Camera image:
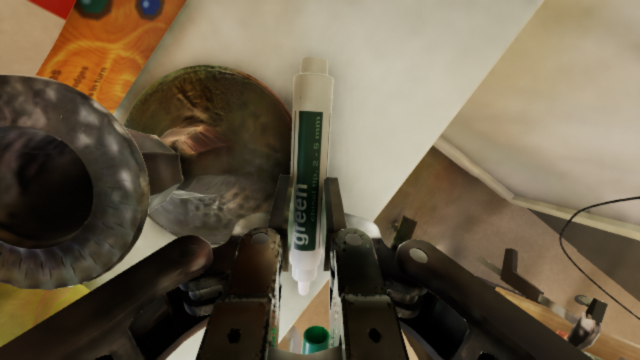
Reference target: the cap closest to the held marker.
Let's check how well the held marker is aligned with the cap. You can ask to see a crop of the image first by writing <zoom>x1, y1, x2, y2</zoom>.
<zoom>200, 170, 390, 360</zoom>
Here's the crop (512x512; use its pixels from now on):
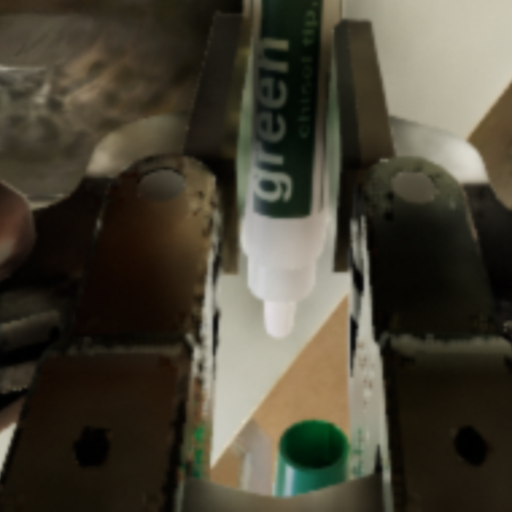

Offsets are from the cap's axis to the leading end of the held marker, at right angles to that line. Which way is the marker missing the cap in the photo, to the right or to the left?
It's missing it to the left.

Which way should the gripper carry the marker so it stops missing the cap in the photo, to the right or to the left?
It should carry it to the right.

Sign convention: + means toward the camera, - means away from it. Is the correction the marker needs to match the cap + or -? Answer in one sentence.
The correction is -.

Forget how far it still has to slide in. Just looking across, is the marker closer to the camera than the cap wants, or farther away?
closer

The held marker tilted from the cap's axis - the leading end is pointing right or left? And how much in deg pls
1° left
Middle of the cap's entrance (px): (314, 444)
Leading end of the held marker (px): (278, 337)
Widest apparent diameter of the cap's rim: 62 px
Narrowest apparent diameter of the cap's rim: 47 px
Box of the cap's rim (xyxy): [283, 421, 345, 468]
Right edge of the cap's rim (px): (345, 445)
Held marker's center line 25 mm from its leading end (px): (284, 223)
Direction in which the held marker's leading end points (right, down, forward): [-0.06, 0.97, 0.24]
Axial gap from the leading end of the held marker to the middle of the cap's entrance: 0.028 m
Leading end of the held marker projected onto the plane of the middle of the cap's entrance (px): (274, 464)
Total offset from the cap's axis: 0.010 m
